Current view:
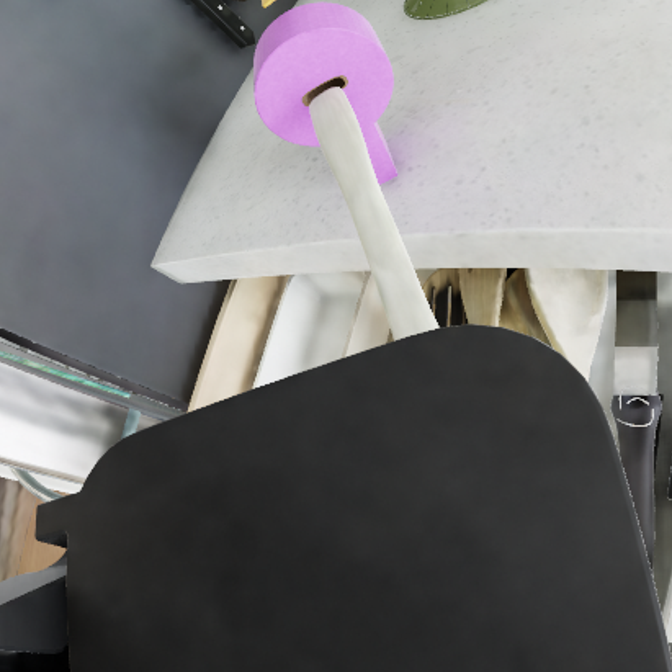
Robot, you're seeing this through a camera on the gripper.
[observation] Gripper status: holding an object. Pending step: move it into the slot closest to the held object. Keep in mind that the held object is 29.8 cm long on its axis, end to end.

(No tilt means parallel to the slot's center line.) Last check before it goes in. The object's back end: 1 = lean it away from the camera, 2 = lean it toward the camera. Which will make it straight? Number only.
2

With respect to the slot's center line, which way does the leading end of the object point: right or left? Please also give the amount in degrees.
3 degrees left

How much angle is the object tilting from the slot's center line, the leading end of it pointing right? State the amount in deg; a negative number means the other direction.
-3

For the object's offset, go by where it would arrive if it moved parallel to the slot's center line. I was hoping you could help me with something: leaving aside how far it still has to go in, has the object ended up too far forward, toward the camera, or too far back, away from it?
forward

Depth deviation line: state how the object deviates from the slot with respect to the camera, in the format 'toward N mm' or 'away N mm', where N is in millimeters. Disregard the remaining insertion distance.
toward 6.3 mm
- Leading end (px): (324,94)
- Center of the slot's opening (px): (324,90)
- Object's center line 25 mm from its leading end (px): (334,122)
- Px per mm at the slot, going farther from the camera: 1.6
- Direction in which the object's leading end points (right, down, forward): [-0.34, -0.87, 0.35]
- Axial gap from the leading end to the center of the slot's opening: 15.1 mm
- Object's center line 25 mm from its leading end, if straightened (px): (330,119)
